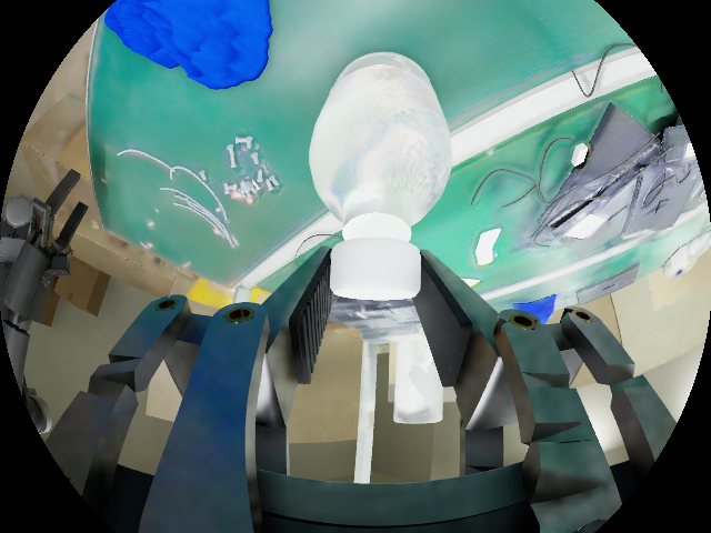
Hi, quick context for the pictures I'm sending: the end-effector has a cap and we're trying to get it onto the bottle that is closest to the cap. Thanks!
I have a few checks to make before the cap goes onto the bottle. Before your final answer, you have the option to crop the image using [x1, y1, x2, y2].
[310, 170, 470, 330]
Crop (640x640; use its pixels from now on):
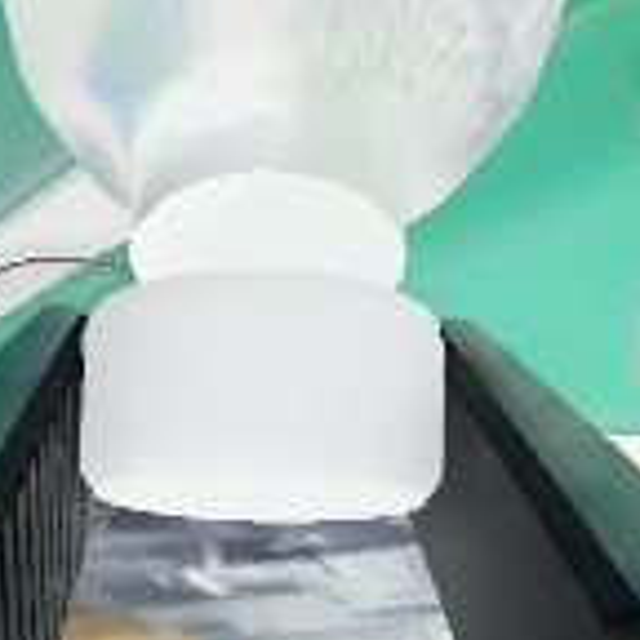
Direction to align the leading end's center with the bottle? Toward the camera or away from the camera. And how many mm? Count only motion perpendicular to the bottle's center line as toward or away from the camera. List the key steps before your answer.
Leading end at [263, 332], bottle at [267, 262]
Gap along the axis ≈ 10.8 mm
Pushed straight on, it lands at [265, 247]
Its miss has a component of 14.9 px toward the camera
Scale that way ≈ 5.59 px/mm
Offset = 14.9 / 5.59 = 2.7 mm
Final answer: Away, 2.7 mm
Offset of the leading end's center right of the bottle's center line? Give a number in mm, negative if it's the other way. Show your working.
Leading end at [263, 332], bottle at [267, 262]
Gap along the axis ≈ 10.8 mm
Pushed straight on, it lands at [265, 247]
Its miss has a component of 2.6 px left
Scale that way ≈ 9.27 px/mm
Offset = 2.6 / 9.27 = 0.3 mm
Final answer: -0.3
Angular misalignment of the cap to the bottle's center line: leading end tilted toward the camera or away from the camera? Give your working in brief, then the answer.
If it were straight, the cap would be seen about 57° from end-on
It's seen about 72° from end-on
Its rear end leans 72 - 57 = 15° away from the camera, so its leading end points toward the camera
Final answer: Toward
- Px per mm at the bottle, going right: 9.2
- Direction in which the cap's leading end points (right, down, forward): [0.04, -0.97, 0.25]
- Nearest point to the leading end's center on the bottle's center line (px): [266, 346]
